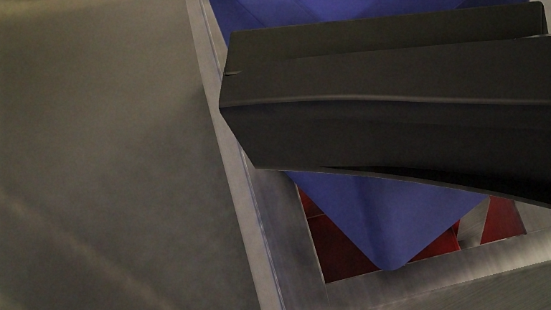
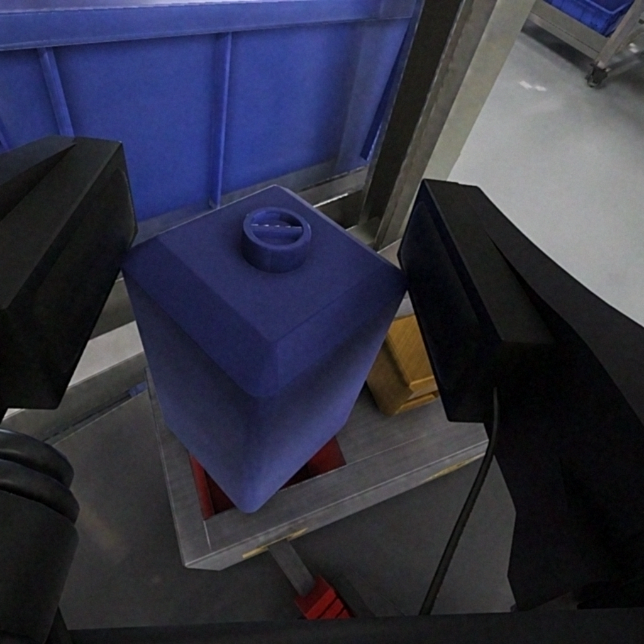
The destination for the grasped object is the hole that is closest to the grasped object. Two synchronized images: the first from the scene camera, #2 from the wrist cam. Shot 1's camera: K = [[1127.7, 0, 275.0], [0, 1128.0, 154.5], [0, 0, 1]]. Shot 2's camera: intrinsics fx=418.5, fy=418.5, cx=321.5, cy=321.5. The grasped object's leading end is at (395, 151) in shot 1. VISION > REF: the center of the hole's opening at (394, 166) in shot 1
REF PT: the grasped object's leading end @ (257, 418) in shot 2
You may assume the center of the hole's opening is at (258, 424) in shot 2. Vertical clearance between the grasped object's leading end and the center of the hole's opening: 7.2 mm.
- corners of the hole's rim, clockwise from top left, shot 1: (272, 104), (456, 60), (525, 233), (324, 283)
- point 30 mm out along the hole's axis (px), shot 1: (399, 94)
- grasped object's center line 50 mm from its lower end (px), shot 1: (366, 10)
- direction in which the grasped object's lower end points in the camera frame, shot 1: [0.19, 0.52, 0.83]
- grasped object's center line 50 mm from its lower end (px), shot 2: (267, 322)
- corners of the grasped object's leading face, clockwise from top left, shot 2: (158, 415), (265, 341), (350, 420), (247, 520)
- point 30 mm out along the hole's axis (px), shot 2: (259, 392)
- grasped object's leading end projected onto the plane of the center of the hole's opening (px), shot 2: (257, 424)
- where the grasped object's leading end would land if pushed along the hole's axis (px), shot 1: (394, 167)
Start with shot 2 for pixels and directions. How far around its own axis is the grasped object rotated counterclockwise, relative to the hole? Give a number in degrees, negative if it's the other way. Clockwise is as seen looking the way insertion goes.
24
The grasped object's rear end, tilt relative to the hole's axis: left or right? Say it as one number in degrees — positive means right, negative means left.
1
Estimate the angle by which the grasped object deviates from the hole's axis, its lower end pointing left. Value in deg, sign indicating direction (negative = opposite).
1
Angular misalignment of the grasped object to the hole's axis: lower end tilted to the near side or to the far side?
near side
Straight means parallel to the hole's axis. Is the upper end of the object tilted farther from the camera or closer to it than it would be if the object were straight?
farther
